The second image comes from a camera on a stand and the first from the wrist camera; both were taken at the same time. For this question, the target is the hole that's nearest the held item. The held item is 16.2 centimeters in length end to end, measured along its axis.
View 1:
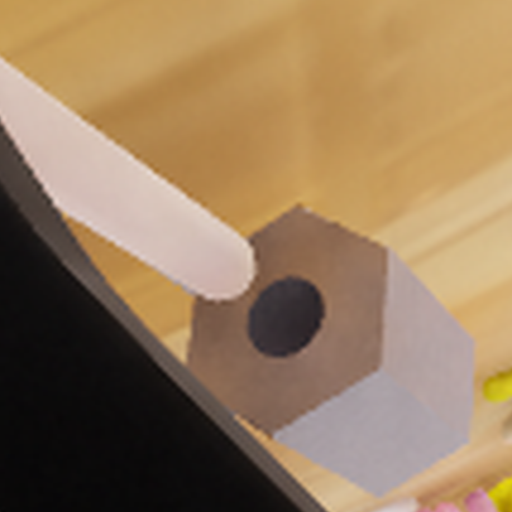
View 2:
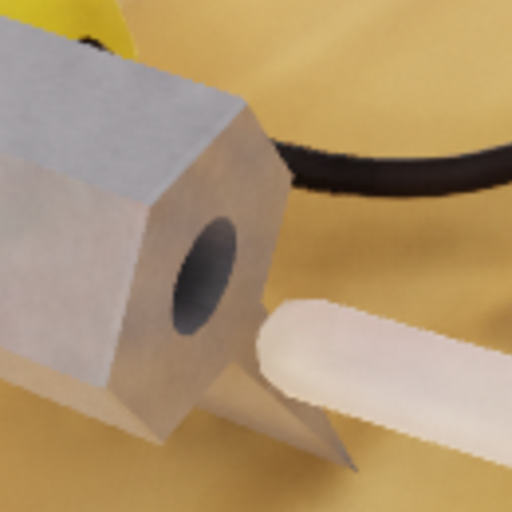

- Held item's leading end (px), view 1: [233, 274]
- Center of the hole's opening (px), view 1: [285, 316]
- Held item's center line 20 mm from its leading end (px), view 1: [158, 222]
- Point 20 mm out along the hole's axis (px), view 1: [212, 258]
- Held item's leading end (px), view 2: [265, 335]
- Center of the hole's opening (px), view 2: [204, 276]
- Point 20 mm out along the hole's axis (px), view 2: [443, 367]
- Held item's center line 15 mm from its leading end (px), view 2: [440, 391]
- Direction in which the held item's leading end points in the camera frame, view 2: [-0.87, -0.27, 0.42]
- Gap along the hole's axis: 3.9 mm
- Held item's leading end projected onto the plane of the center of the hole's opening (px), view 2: [223, 318]
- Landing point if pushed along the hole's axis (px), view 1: [246, 285]
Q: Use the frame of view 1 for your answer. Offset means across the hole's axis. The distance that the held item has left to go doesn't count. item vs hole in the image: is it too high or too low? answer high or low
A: high
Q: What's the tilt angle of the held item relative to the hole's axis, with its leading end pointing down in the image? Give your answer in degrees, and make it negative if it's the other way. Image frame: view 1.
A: -4.3
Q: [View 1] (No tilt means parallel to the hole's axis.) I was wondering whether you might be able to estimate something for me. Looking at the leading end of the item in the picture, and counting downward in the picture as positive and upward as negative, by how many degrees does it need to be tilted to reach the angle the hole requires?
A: +4.3°
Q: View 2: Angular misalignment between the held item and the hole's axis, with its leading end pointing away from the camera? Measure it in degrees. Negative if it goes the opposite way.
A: +2.9
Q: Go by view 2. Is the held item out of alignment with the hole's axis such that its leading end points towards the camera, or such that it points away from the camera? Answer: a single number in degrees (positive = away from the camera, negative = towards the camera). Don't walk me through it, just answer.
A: +2.9
